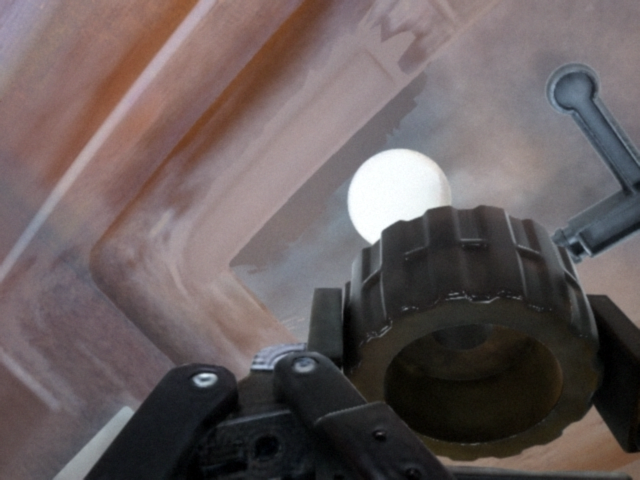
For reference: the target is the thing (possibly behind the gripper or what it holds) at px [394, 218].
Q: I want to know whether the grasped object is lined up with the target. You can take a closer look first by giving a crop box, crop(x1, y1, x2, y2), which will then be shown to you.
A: crop(300, 140, 640, 480)
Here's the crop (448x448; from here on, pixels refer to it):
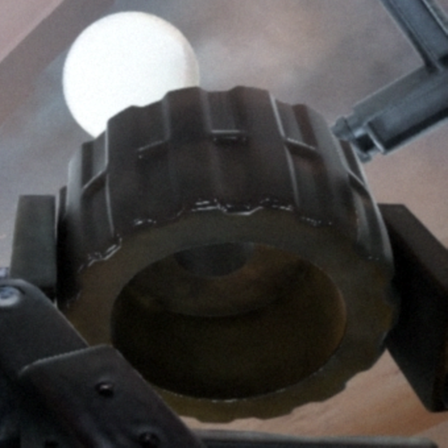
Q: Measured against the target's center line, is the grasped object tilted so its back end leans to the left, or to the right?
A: right
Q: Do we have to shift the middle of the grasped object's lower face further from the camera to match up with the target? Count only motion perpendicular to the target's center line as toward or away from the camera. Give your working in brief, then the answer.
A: Leading end at [207, 208], target at [125, 102]
Gap along the axis ≈ 39.8 mm
Pushed straight on, it lands at [205, 134]
Its miss has a component of 23.1 px further from the camera
Scale that way ≈ 3.73 px/mm
Offset = 23.1 / 3.73 = 6.2 mm
Final answer: no
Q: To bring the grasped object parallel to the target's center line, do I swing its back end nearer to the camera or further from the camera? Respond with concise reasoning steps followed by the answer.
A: Leading end at [207, 208]
30 mm back along its center line: [224, 320]
If it were straight, that would be at [208, 289]
The difference has a component of 32.4 px further from the camera
At about 4.88 px/mm, that's 32.4 / 4.88 = 6.6 mm
Its back end leans asin(6.6 / 30) = 13° that way, so its leading end points nearer to the camera
Final answer: nearer
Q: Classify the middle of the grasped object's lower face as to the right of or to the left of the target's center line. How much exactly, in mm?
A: right, 20.6 mm
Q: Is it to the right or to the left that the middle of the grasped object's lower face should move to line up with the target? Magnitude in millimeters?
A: left, 20.6 mm
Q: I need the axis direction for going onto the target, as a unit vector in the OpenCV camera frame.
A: [0.19, -0.38, 0.91]
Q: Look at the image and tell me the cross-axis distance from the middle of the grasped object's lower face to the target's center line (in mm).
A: 21.5 mm
